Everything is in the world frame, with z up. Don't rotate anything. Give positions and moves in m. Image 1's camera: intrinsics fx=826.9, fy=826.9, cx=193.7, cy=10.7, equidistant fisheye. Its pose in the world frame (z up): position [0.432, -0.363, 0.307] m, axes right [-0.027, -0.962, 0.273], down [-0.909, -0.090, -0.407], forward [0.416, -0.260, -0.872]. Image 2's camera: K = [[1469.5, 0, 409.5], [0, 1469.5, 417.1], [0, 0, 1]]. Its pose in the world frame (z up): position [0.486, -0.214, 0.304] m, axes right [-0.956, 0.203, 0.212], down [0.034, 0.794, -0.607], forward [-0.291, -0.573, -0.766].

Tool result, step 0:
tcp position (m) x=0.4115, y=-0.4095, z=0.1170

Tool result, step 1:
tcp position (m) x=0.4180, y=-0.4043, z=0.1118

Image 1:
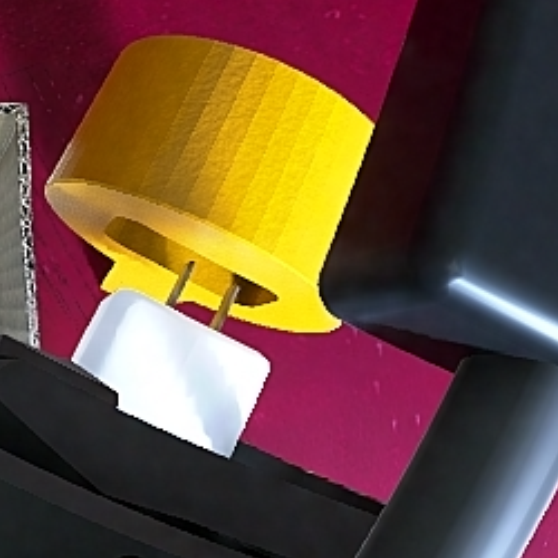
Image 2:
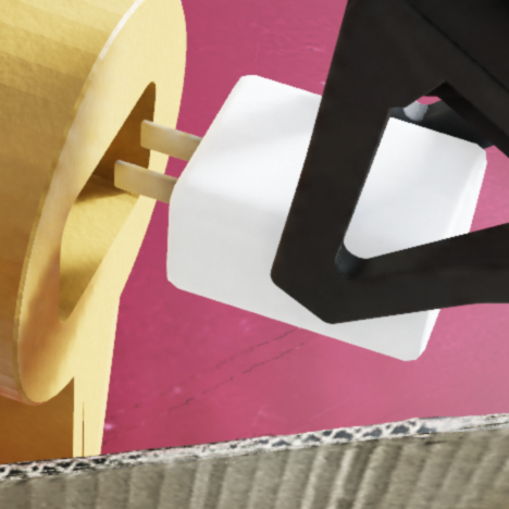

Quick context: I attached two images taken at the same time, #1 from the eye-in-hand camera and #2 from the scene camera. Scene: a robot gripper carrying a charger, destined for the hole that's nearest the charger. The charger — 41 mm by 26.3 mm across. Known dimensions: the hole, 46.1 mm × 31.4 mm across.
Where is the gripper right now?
x=0.4180, y=-0.4043, z=0.1118
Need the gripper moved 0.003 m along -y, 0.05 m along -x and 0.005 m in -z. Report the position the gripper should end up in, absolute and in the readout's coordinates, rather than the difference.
x=0.3680, y=-0.4073, z=0.1068
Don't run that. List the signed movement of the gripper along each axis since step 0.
x=0.0065, y=0.0052, z=-0.0052
